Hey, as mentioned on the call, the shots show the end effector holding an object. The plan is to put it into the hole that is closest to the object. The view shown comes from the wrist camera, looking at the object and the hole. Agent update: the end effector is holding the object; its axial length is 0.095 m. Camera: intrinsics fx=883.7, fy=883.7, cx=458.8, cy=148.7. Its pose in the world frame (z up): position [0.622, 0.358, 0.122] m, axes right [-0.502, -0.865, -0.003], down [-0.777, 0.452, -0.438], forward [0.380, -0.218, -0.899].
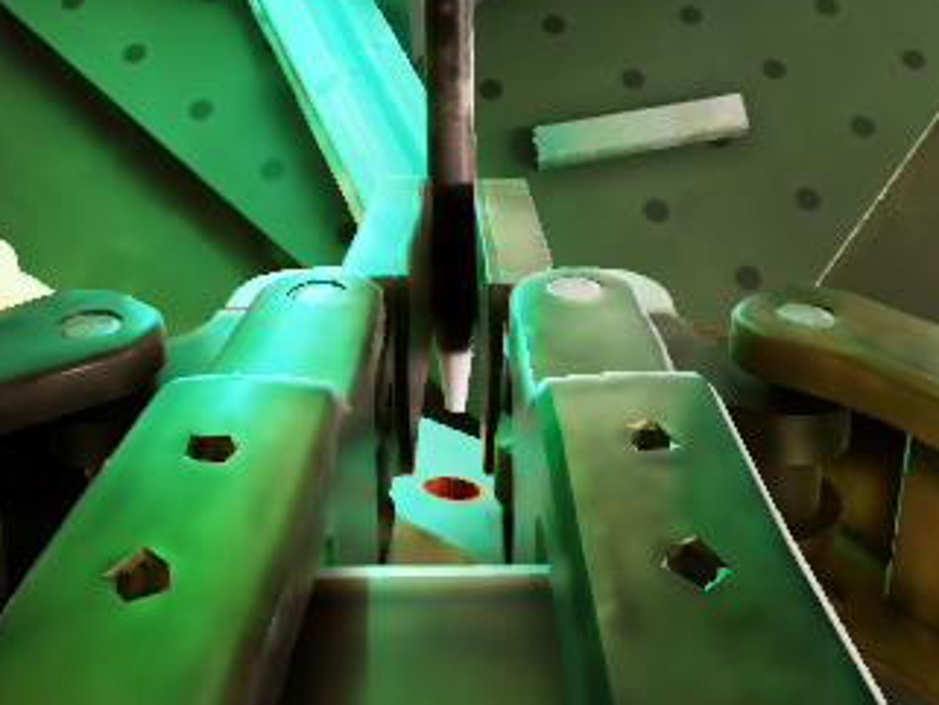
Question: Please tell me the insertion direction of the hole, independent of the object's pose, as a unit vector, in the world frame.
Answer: [-0.76, 0.48, -0.44]
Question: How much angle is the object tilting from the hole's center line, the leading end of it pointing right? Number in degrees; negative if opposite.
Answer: +3
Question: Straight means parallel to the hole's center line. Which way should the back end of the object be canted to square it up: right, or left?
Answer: It should be canted right.
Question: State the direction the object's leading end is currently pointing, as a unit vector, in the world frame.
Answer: [-0.79, 0.44, -0.43]
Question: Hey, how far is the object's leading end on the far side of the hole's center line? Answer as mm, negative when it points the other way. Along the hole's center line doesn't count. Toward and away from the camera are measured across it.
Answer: -0.2
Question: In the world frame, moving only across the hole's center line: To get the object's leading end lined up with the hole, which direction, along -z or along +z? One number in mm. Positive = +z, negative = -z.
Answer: -0.2
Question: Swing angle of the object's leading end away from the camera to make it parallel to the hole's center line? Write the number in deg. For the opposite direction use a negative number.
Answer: +1
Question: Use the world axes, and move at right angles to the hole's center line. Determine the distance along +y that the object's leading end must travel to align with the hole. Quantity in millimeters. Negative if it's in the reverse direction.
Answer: 0.0
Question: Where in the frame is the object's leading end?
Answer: [455, 411]
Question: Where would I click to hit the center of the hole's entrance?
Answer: [451, 488]
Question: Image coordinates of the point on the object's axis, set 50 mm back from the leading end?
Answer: [447, 51]
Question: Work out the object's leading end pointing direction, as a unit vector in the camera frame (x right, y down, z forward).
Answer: [0.02, 1.00, -0.01]
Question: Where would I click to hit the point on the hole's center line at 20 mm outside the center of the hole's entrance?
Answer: [456, 344]
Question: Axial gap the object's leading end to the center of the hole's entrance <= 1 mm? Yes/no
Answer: no
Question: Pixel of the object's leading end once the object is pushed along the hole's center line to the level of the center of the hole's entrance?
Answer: [452, 488]
